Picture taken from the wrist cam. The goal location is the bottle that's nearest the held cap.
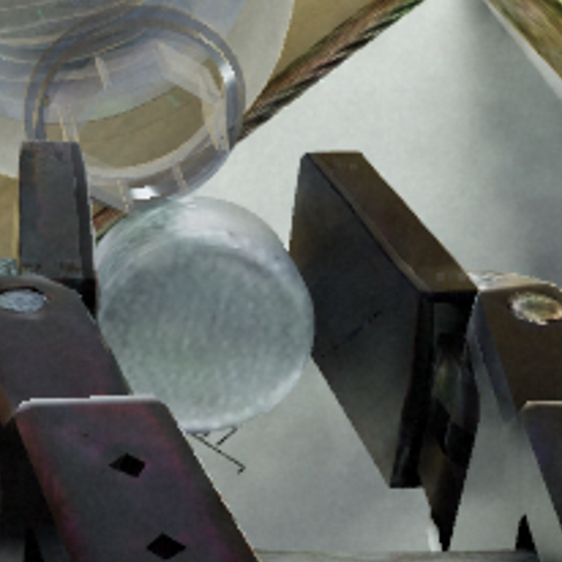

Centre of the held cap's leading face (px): [187, 295]
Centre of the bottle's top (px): [147, 143]
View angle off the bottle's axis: 33°
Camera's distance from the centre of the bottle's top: 18.1 cm
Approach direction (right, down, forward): [-0.12, -0.49, 0.86]
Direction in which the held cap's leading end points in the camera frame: [-0.07, -0.39, 0.92]
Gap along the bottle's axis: 18.1 mm
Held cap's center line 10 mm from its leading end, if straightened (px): [207, 348]
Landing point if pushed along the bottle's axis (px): [156, 210]
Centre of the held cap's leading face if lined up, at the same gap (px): [178, 224]
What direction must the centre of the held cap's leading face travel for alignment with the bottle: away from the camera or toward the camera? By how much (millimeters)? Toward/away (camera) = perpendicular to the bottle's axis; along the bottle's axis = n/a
Toward, 10.1 mm
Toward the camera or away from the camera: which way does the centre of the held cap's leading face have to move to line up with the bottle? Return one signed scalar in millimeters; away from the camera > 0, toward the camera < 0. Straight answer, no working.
-10.1
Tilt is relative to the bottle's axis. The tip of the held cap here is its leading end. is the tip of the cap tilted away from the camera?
yes
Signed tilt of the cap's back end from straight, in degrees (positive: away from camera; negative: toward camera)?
-7°
